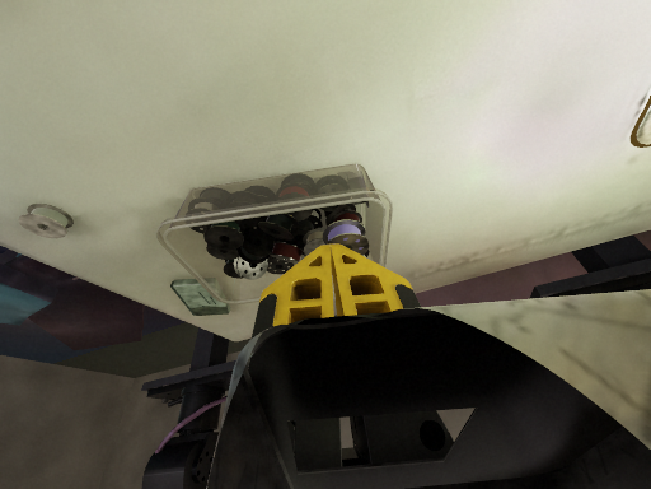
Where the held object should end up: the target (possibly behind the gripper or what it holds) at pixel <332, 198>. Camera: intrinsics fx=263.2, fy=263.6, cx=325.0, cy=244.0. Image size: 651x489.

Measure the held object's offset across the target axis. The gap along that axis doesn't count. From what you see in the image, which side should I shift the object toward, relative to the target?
The left

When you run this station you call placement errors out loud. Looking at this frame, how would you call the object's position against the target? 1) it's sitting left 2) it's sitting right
2

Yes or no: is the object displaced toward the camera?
Yes
